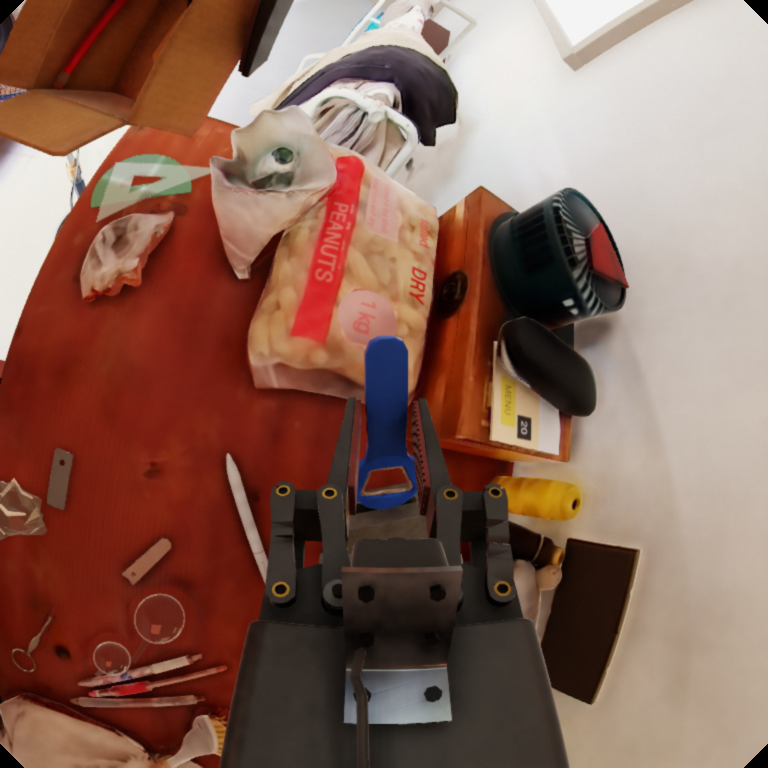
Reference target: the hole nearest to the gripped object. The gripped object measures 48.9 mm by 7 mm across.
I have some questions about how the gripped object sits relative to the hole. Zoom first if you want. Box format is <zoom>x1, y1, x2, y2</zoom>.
<zoom>270, 290, 550, 570</zoom>
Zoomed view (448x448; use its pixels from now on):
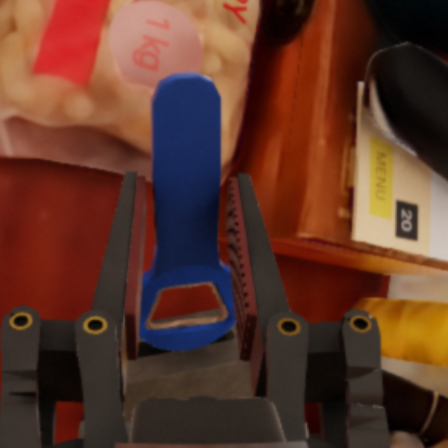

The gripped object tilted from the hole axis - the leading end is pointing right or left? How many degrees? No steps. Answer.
right, 1 degree

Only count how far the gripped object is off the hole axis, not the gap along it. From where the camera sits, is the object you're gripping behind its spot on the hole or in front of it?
In front

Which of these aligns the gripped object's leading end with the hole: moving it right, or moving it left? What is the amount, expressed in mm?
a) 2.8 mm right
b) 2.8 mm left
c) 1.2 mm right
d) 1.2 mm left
b

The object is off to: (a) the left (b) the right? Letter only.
b

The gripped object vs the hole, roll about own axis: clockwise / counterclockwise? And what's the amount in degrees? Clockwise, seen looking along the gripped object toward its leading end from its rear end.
clockwise, 6 degrees

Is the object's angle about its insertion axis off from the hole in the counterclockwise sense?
No.

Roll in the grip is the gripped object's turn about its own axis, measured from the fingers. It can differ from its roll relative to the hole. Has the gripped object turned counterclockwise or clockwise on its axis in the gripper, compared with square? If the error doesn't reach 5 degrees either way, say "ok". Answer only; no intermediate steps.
counterclockwise
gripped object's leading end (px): (186, 346)
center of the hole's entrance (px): (180, 342)
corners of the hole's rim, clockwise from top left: (123, 344), (228, 325), (236, 338), (127, 359)
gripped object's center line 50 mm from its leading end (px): (186, 256)
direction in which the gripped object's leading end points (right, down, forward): [0.00, 0.91, 0.42]
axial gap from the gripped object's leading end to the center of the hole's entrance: 6.8 mm
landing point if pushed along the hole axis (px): (186, 357)
